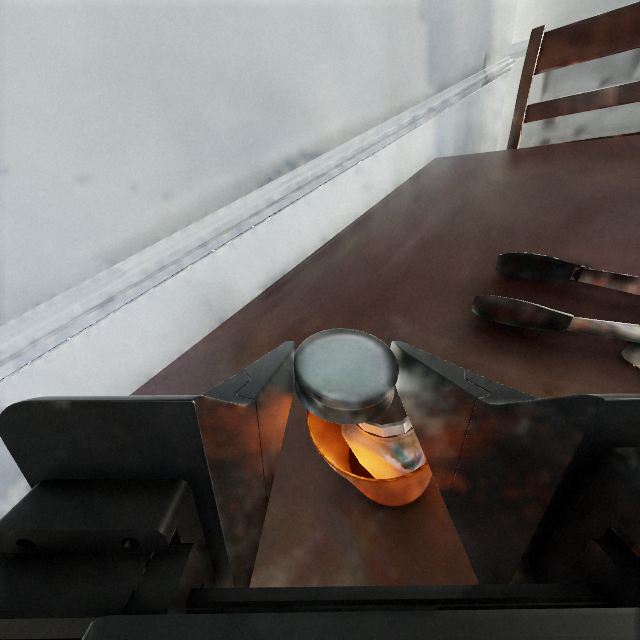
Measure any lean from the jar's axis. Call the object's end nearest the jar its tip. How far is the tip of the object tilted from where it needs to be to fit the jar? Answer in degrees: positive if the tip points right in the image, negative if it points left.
-17°
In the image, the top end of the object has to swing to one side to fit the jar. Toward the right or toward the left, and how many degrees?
Toward the left, 17°
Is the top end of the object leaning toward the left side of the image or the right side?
Right side
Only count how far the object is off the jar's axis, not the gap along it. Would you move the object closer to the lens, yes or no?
No
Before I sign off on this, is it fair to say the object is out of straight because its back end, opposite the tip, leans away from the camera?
Yes
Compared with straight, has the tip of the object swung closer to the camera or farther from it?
closer
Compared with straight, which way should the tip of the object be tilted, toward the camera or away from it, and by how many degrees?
Away from the camera, 6°
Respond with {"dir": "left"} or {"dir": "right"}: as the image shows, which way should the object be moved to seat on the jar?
{"dir": "right"}
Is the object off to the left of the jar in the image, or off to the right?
It's off to the left.
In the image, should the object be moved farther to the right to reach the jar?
Yes
